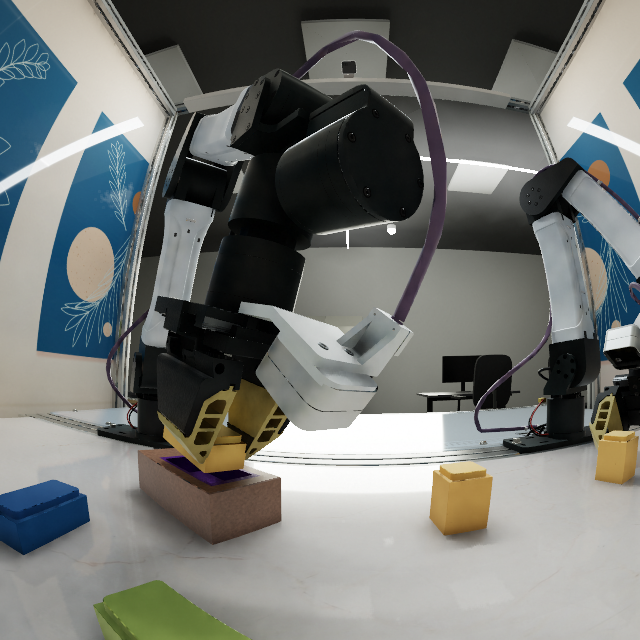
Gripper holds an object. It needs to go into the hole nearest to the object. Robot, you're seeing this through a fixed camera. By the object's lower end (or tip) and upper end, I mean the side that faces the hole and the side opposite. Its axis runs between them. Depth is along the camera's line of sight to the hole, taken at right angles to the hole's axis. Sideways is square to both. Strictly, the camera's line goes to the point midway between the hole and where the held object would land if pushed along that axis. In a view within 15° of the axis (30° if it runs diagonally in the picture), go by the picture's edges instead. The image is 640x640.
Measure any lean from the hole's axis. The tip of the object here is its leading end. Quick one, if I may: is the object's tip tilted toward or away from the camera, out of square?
Away
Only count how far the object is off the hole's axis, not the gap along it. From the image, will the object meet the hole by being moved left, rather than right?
No
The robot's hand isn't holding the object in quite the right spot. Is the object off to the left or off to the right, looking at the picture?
It's off to the left.
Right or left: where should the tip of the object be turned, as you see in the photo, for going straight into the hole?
right
